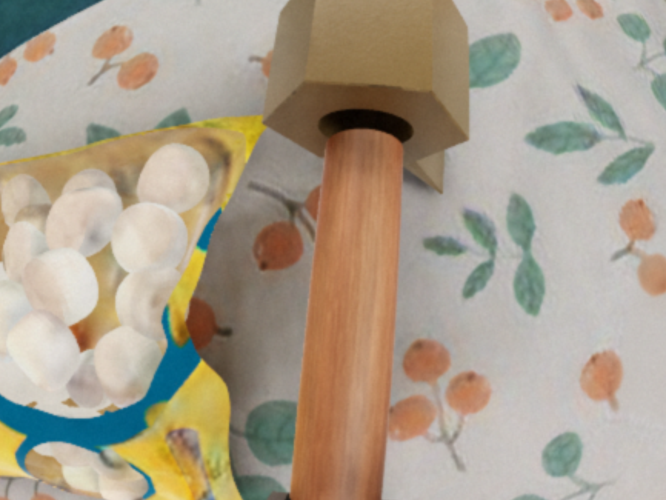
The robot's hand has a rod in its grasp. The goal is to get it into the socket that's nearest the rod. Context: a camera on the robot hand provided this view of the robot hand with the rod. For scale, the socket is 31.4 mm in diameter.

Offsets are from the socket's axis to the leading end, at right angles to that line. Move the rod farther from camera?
No

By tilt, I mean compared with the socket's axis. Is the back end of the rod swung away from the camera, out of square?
No

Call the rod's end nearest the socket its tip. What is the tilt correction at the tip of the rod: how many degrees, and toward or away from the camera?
7° toward the camera
